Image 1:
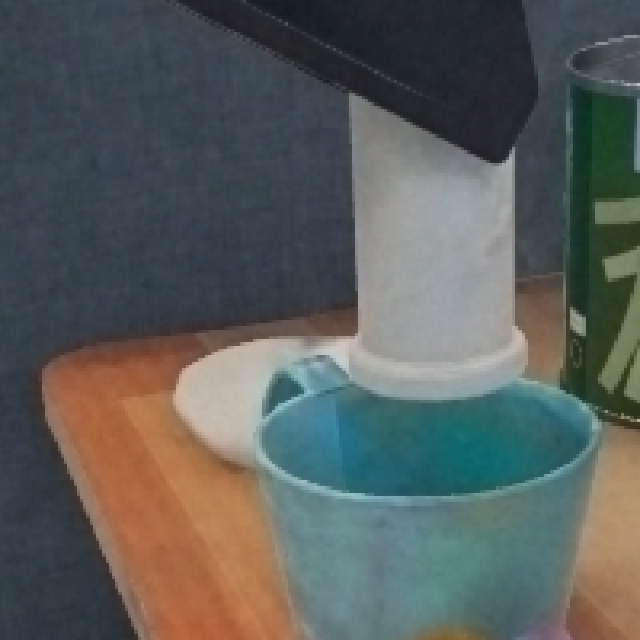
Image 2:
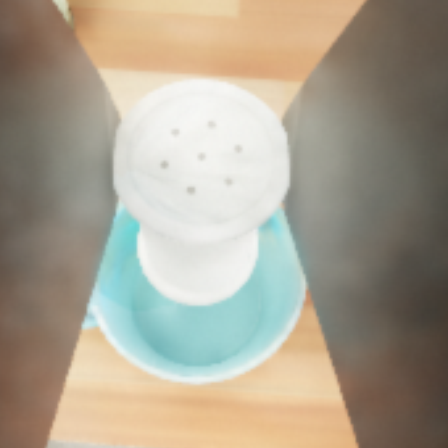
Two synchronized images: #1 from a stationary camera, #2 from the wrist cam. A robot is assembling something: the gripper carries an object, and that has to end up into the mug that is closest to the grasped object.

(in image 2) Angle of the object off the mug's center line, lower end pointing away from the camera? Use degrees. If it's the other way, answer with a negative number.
+1
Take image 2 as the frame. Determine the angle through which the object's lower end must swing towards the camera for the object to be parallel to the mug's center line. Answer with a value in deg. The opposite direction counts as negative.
+1
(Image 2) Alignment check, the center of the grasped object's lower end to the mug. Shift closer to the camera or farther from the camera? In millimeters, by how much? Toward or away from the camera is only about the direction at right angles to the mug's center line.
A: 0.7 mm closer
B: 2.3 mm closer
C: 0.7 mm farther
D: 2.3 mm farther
B
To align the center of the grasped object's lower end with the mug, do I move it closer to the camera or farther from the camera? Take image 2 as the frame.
closer
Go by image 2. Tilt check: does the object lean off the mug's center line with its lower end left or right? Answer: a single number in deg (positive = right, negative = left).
-1
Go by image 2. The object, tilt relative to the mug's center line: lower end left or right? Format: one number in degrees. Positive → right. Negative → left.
-1
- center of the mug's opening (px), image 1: (424, 429)
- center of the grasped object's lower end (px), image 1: (437, 369)
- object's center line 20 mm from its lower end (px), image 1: (434, 253)
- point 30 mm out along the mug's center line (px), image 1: (421, 256)
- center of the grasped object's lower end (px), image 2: (197, 247)
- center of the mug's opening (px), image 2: (197, 267)
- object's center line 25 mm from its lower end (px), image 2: (199, 211)
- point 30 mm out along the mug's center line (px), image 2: (196, 229)
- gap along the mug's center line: 10.3 mm
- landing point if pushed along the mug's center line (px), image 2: (198, 259)
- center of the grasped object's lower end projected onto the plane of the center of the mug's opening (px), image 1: (437, 427)
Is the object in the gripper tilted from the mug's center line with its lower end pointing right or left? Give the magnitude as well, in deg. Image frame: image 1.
0°
